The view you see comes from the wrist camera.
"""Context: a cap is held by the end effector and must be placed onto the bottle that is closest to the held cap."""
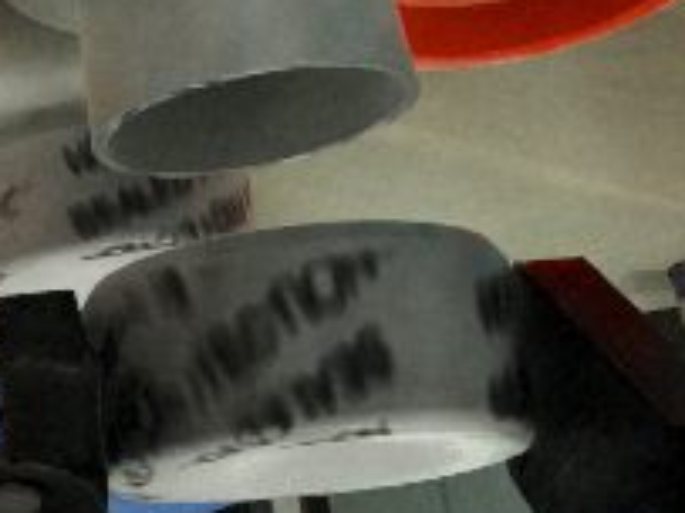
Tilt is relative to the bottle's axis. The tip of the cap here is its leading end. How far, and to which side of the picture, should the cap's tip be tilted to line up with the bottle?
4° to the left
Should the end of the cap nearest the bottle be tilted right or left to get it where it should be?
left
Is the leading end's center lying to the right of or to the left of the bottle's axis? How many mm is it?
Right, 1 mm
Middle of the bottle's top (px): [255, 124]
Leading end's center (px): [291, 274]
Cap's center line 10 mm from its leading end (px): [305, 384]
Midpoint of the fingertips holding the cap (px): [289, 364]
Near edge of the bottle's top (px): [244, 71]
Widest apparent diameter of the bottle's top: 333 px
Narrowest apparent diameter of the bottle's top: 98 px
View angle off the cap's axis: 77°
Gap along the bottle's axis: 15 mm
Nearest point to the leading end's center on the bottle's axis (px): [285, 276]
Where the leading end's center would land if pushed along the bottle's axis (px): [261, 122]
